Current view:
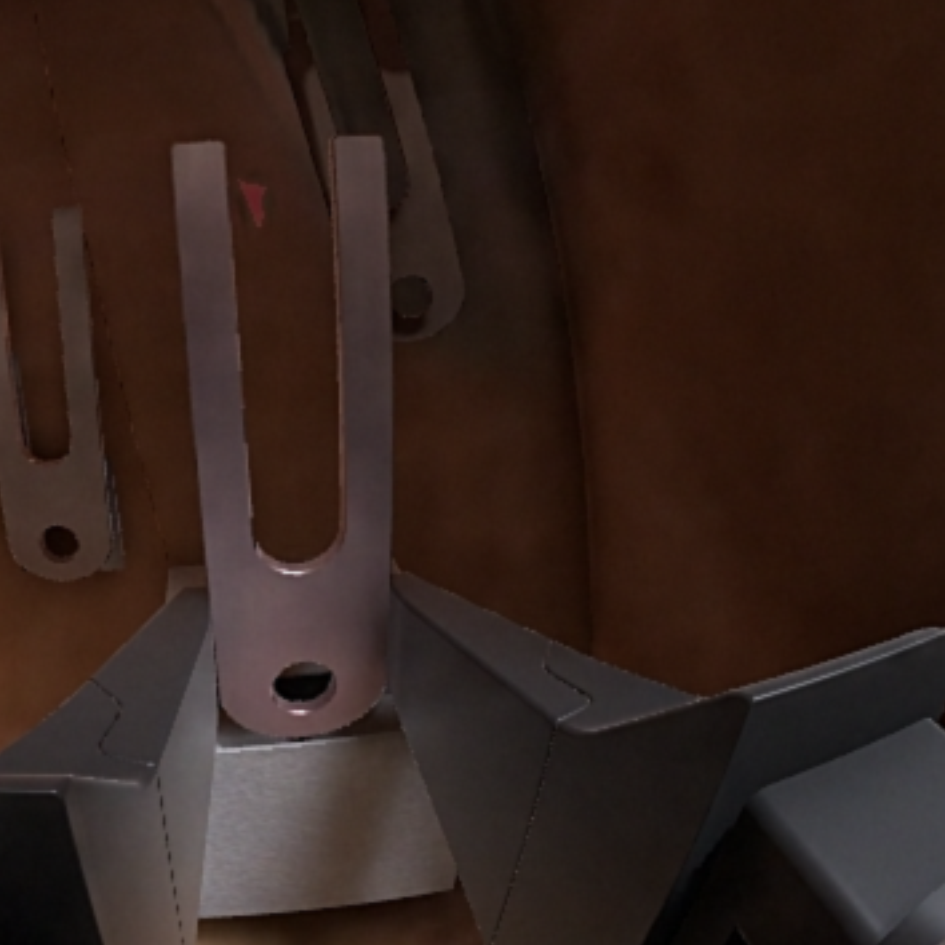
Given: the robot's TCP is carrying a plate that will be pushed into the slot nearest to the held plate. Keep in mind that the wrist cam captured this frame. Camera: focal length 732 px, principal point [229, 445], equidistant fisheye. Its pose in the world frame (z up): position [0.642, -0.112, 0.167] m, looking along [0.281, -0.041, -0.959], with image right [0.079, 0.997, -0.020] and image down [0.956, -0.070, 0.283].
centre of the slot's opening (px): [290, 689]
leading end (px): [303, 732]
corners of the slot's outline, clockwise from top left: [203, 683], [372, 668], [381, 692], [202, 709]
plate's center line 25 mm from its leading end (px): [300, 596]
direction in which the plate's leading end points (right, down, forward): [0.07, 0.95, 0.29]
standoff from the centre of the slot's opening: 1 mm
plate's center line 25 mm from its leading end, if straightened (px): [298, 596]
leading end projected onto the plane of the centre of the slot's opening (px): [303, 736]
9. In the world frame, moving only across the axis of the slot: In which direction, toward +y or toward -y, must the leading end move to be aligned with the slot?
-y
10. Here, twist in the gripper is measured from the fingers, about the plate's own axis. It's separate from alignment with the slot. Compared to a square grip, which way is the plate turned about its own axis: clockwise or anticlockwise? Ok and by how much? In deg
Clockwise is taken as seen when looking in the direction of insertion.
0°
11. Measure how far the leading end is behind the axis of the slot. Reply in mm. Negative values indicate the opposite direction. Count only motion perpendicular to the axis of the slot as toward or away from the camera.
-13
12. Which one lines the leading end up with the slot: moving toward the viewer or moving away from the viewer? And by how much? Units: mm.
13 mm away
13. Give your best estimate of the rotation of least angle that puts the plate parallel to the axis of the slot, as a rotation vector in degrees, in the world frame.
[0, -1, 1]
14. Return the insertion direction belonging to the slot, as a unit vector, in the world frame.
[1.00, 0.00, 0.00]
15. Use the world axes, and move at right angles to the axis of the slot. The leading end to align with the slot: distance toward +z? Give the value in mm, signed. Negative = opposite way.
-13
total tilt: 1°
